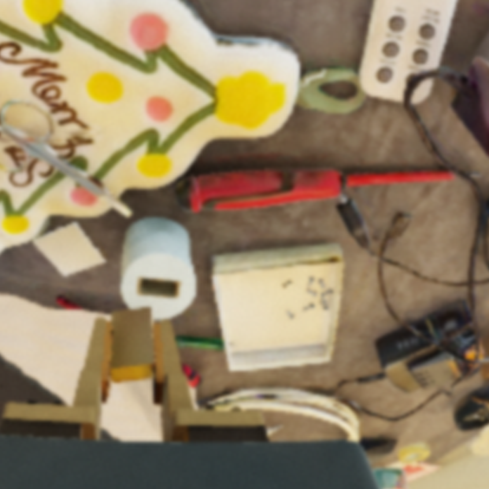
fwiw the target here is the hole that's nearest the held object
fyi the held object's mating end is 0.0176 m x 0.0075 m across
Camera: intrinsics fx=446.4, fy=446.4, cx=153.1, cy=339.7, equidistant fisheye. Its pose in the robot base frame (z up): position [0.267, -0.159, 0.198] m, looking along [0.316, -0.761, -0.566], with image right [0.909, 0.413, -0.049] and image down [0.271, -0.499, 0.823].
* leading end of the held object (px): [132, 315]
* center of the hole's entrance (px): [158, 288]
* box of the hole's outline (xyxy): [139, 278, 178, 297]
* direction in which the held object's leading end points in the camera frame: [-0.05, -0.57, 0.82]
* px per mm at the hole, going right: 2.0
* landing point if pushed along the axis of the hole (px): [132, 281]
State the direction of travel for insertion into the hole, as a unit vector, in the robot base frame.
[0.07, -0.36, -0.93]
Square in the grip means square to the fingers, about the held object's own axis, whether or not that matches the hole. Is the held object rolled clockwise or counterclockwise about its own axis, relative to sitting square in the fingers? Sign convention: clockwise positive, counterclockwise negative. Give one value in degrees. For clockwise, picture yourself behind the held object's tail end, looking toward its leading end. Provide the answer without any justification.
-11.2
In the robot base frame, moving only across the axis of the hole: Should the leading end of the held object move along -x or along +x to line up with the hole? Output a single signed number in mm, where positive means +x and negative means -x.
13.5
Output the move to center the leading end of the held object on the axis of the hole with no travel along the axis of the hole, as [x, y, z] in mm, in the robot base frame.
[13.5, 2.1, 0.2]
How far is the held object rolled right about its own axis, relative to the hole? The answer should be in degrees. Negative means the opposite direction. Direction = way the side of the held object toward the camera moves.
-14.3
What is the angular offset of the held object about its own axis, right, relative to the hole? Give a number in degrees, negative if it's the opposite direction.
-14.3
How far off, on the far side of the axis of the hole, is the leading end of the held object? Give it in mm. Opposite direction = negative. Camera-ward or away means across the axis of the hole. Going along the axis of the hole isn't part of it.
-4.2
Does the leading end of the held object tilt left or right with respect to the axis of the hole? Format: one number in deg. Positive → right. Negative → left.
-0.5
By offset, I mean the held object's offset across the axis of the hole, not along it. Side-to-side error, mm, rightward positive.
-13.0 mm
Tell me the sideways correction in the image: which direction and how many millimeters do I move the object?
Right, 13.0 mm
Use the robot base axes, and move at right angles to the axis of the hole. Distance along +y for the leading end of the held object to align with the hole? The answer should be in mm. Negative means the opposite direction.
2.1
